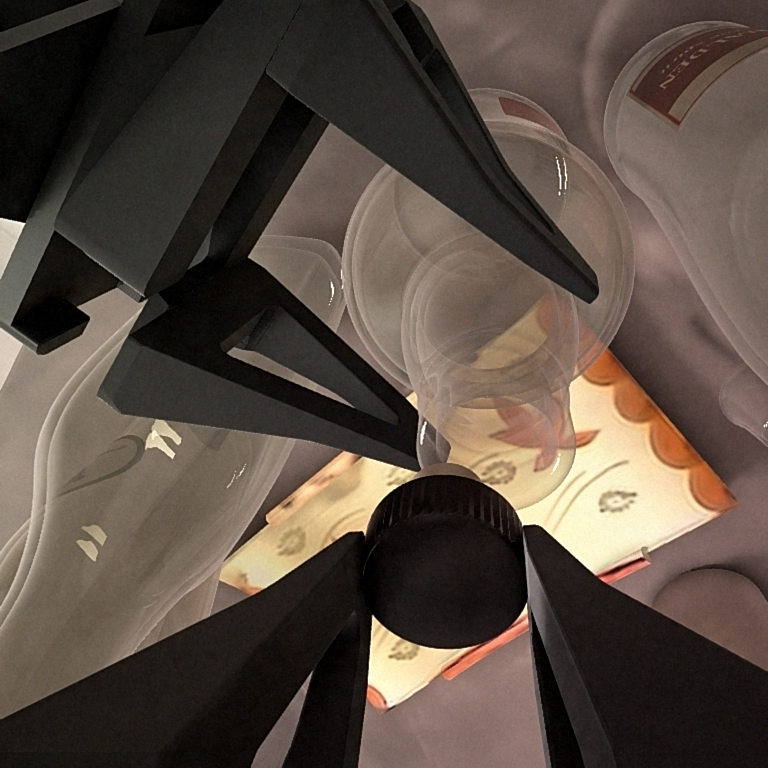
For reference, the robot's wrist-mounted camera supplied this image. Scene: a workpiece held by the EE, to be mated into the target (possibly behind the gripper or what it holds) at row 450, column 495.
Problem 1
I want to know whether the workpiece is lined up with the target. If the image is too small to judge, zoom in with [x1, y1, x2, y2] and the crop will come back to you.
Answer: [240, 260, 630, 650]
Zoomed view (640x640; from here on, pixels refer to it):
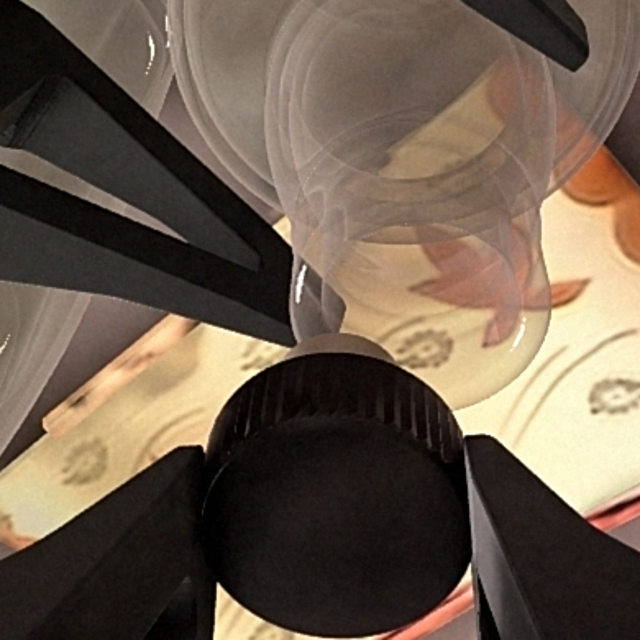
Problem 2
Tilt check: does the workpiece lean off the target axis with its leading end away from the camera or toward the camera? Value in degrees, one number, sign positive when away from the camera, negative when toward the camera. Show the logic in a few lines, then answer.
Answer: Leading end at (339, 384)
20 mm back along its center line: (335, 490)
If it were straight, that would be at (334, 496)
The difference has a component of 6.5 px toward the camera
At about 7.49 px/mm, that's 6.5 / 7.49 = 0.9 mm
Its back end leans asin(0.9 / 20) = 3° that way, so its leading end points away from the camera
=> 3
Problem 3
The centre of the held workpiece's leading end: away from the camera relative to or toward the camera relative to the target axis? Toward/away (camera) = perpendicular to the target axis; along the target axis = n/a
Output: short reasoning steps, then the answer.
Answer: Leading end at (339, 384), target at (419, 313)
Gap along the axis ≈ 1.1 mm
Pushed straight in, it lands at (339, 378)
Its miss has a component of 66.4 px away from the camera
Scale that way ≈ 7.12 px/mm
Offset = 66.4 / 7.12 = 9.3 mm
=> away
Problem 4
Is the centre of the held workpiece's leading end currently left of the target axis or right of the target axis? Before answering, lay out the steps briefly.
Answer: Leading end at (339, 384), target at (419, 313)
Gap along the axis ≈ 1.1 mm
Pushed straight in, it lands at (339, 378)
Its miss has a component of 80.4 px left
Scale that way ≈ 8.58 px/mm
Offset = 80.4 / 8.58 = 9.4 mm
=> left
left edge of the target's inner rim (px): (319, 312)
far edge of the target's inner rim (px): (418, 394)
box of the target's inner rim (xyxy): [319, 225, 520, 393]
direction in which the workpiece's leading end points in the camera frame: [0.09, -0.42, 0.90]
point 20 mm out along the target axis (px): (425, 419)
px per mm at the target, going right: 8.8
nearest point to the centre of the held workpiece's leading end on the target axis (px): (419, 318)
